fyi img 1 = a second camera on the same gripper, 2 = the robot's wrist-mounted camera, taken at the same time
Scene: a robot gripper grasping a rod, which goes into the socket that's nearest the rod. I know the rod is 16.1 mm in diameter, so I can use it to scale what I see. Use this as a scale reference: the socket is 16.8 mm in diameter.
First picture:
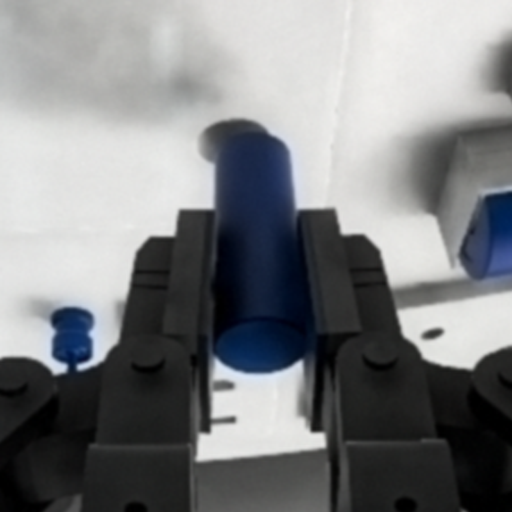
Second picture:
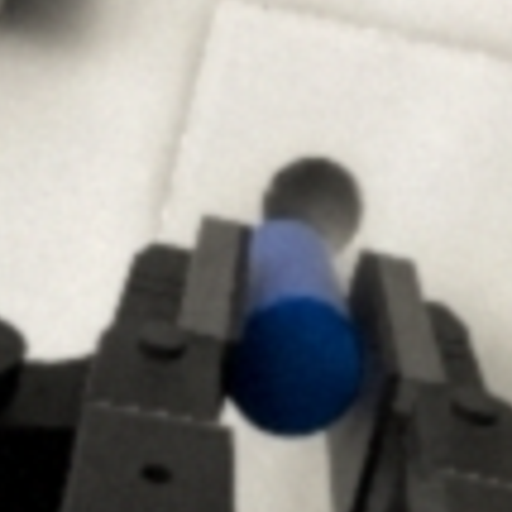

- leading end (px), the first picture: (252, 160)
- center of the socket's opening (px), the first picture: (233, 143)
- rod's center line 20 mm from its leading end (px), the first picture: (255, 227)
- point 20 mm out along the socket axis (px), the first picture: (242, 214)
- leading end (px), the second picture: (281, 272)
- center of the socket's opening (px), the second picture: (313, 210)
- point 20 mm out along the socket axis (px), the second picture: (315, 204)
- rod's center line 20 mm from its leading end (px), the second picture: (285, 305)
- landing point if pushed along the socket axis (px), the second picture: (282, 272)
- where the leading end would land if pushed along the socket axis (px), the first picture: (245, 111)
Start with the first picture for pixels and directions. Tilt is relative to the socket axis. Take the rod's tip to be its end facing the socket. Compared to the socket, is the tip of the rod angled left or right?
Right.
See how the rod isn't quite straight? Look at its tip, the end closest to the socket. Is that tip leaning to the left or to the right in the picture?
Right
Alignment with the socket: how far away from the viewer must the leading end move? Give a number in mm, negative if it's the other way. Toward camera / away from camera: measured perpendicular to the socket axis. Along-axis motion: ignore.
10.3
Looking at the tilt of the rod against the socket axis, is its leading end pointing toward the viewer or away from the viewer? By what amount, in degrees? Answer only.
12° away
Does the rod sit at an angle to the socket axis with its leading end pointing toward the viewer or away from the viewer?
away
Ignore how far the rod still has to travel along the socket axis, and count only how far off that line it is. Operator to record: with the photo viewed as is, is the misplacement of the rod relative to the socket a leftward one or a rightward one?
Rightward
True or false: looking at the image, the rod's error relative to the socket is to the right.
True
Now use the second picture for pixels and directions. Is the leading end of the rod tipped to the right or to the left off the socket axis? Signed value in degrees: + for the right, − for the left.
-3
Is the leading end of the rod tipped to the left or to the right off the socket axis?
left
